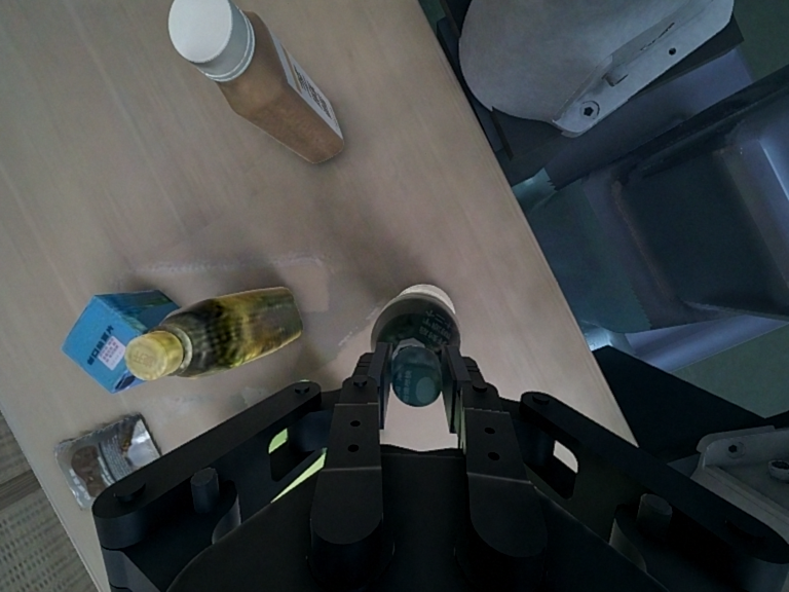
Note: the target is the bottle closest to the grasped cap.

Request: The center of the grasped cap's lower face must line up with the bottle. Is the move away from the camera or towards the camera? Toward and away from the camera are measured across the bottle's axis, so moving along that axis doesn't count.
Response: away

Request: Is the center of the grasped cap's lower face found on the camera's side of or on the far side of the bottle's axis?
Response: camera's side

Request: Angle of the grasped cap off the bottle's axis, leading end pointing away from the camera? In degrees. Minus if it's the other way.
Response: -12

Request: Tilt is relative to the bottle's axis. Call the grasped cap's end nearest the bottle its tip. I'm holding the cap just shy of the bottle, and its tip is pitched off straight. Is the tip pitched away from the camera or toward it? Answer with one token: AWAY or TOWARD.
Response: TOWARD

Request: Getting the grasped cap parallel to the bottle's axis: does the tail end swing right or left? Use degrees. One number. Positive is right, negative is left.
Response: -8

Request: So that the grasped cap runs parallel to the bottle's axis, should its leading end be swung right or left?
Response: right
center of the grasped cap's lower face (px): (416, 367)
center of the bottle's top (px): (409, 359)
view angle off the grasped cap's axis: 32 degrees
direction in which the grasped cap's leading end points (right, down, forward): [0.04, -0.33, 0.94]
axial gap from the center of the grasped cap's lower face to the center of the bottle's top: 28.1 mm
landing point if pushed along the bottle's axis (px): (419, 352)
